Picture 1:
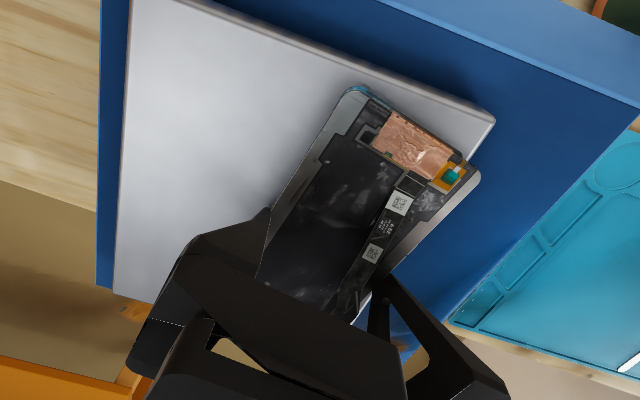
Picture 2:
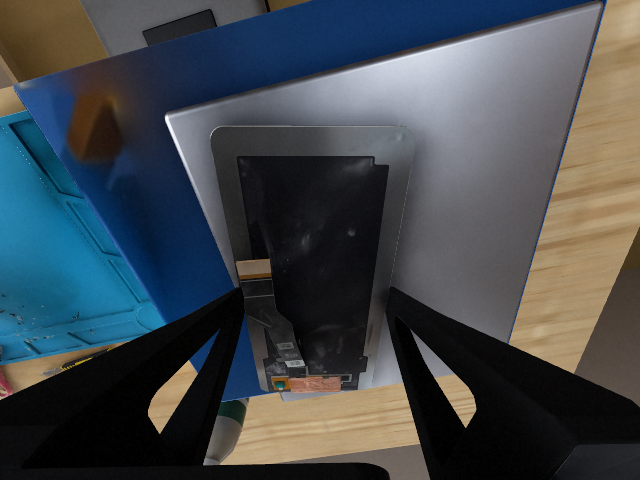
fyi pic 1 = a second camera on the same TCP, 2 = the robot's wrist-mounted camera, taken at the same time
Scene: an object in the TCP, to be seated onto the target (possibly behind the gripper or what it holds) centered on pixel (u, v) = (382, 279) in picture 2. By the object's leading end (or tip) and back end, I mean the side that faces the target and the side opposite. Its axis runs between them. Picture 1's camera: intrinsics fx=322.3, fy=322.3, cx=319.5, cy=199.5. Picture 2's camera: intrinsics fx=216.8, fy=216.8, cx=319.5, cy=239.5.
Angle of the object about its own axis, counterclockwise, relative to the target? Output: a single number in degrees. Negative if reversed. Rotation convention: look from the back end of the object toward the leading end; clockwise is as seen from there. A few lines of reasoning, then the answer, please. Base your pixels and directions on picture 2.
Across its leading end, its midline runs from x=243, y=299 to x=386, y=297
Matched to the target, that would run from x=246, y=308 to x=387, y=287
So it's rolled about 10° clockwise
Answer: -10
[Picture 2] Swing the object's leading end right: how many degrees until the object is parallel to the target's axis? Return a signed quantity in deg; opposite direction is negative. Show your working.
Leading end at x=315, y=298
20 mm back along its center line: x=315, y=330
If it were straight, that would be at x=316, y=329
The difference has a component of 0.7 px left
At about 2.27 px/mm, that's 0.7 / 2.27 = 0.3 mm
Its back end leans asin(0.3 / 20) = 1° that way, so its leading end points right
Answer: -1
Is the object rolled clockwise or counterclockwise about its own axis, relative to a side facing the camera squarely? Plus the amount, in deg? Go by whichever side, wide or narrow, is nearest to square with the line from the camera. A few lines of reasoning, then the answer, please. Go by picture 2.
Across its leading end, its midline runs from x=243, y=299 to x=386, y=297
Square to the camera, that would run from x=243, y=299 to x=386, y=297
So it's rolled about 0°
Answer: 0°
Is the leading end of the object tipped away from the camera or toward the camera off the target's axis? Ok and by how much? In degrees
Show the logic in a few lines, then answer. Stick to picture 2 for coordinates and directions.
Leading end at x=315, y=298
20 mm back along its center line: x=315, y=330
If it were straight, that would be at x=316, y=329
The difference has a component of 0.7 px away from the camera
At about 1.71 px/mm, that's 0.7 / 1.71 = 0.4 mm
Its back end leans asin(0.4 / 20) = 1° that way, so its leading end points toward the camera
Answer: 1° toward
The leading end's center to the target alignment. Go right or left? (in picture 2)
right
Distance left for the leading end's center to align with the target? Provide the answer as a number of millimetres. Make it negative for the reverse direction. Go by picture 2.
-36.0
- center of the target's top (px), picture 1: x=262, y=226
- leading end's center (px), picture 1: x=325, y=248
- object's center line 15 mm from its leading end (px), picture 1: x=324, y=268
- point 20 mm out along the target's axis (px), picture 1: x=253, y=251
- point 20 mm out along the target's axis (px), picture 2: x=396, y=306
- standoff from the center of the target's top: 3.2 mm
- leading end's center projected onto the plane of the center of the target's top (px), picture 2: x=315, y=294
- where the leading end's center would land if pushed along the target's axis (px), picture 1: x=326, y=245
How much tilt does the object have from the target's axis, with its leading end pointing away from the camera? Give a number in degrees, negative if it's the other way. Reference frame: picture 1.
1
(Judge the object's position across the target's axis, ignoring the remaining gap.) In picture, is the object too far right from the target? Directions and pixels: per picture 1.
Yes
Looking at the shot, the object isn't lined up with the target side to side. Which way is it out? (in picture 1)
Right
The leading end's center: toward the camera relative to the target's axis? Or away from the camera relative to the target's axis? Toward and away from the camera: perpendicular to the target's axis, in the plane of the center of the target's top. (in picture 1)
away
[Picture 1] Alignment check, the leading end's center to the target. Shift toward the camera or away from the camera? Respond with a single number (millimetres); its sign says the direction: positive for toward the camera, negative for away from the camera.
2.8
